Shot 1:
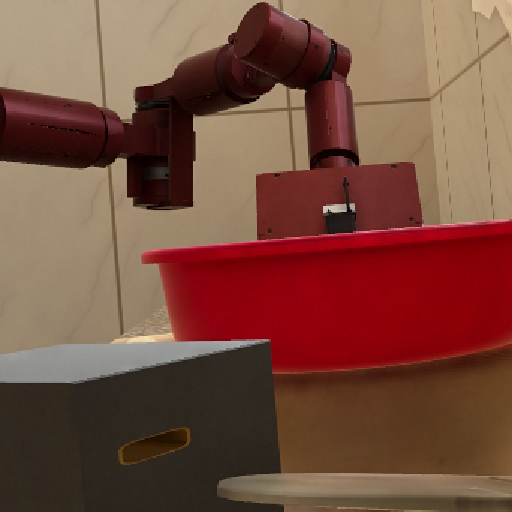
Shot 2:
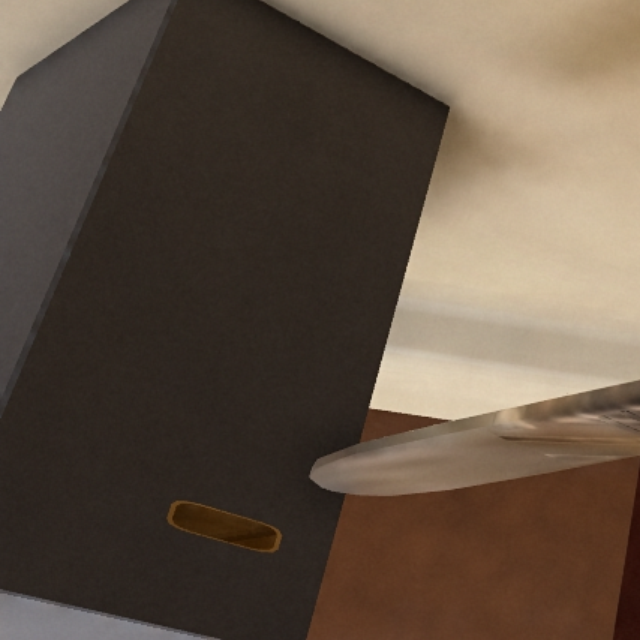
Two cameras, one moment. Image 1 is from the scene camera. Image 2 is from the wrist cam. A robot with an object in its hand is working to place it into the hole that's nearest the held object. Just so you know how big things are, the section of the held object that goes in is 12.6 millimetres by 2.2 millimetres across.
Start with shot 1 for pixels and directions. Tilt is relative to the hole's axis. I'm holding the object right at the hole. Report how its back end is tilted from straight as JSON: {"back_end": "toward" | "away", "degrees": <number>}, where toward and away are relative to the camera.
{"back_end": "away", "degrees": 2.8}

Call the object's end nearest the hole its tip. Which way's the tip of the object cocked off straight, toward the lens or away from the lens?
Toward

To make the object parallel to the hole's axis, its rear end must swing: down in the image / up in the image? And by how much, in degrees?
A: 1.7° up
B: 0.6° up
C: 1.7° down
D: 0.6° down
C

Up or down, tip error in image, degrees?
Down 1.7°

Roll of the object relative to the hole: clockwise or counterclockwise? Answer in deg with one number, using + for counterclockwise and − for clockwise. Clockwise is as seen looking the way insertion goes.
-1.1

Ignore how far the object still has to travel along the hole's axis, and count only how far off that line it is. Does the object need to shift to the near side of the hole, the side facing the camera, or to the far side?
far

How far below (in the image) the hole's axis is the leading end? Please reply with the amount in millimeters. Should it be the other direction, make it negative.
5.0

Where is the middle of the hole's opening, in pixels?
(155, 445)

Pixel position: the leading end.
(221, 485)

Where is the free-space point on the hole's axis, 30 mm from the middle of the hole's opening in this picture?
(313, 453)

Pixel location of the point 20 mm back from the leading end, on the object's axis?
(340, 489)

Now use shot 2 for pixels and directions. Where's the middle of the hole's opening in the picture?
(226, 527)

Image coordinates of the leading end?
(328, 482)

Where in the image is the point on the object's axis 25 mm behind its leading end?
(450, 458)

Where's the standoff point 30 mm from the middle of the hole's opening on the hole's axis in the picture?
(371, 503)

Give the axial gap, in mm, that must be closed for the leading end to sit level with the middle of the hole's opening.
15.4 mm

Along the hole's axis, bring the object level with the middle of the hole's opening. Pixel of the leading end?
(258, 495)

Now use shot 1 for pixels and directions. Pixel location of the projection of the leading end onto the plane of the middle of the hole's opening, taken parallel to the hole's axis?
(144, 479)
